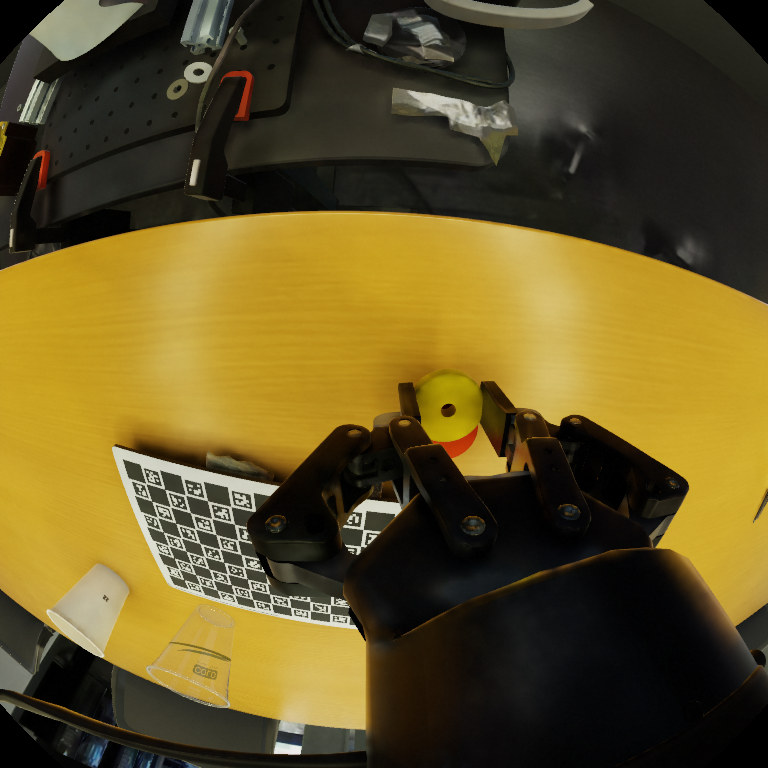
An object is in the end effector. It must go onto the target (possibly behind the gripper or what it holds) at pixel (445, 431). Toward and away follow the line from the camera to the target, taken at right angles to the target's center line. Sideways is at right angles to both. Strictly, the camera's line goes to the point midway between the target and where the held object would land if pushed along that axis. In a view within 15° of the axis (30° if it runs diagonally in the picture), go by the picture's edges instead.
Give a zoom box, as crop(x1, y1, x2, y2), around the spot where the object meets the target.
crop(290, 270, 510, 490)
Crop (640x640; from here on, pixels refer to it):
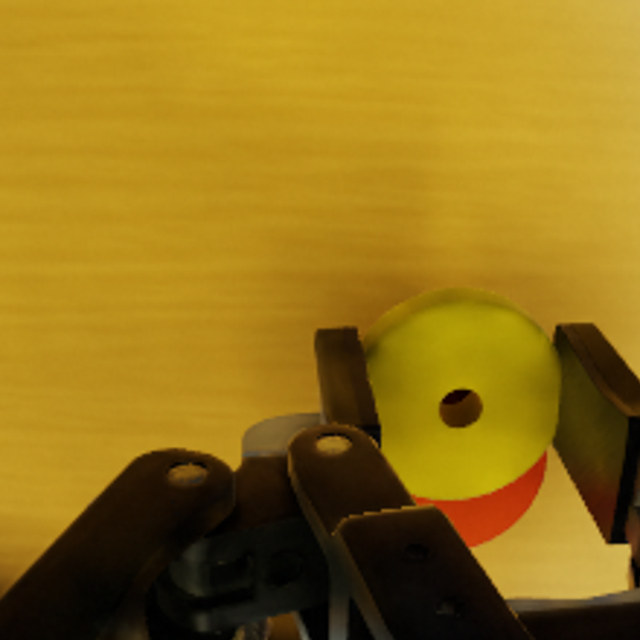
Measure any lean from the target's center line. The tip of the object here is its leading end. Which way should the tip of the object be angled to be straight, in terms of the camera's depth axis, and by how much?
Away from the camera, 4°
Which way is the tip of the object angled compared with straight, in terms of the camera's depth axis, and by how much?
Toward the camera, 4°
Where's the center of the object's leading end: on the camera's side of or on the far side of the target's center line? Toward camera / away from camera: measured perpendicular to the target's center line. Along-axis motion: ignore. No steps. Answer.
Camera's side
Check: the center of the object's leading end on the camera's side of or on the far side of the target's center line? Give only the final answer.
Camera's side
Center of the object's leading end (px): (451, 385)
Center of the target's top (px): (451, 470)
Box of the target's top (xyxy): [353, 376, 547, 555]
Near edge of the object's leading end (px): (416, 292)
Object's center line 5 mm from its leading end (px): (456, 397)
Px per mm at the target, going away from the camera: 4.6
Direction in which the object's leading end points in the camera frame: [-0.02, -0.39, 0.92]
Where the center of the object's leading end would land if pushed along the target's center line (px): (447, 377)
